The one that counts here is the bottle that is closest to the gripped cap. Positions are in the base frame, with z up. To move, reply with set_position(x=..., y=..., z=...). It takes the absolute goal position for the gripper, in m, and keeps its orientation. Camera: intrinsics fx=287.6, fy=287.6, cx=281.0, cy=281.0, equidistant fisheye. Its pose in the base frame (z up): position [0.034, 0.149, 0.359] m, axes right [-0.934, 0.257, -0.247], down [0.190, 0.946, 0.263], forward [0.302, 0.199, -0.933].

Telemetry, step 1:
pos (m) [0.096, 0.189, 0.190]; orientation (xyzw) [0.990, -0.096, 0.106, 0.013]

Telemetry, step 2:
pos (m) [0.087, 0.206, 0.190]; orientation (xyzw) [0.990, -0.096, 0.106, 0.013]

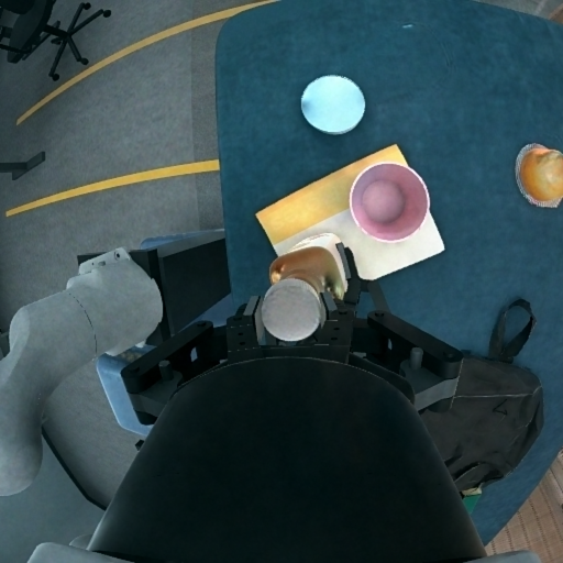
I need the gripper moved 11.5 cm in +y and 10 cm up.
set_position(x=0.087, y=0.321, z=0.290)

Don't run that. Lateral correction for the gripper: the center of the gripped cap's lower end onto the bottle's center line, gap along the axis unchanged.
set_position(x=0.087, y=0.206, z=0.190)

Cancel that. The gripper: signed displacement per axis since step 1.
[-0.009, 0.017, 0.000]

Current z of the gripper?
0.190 m
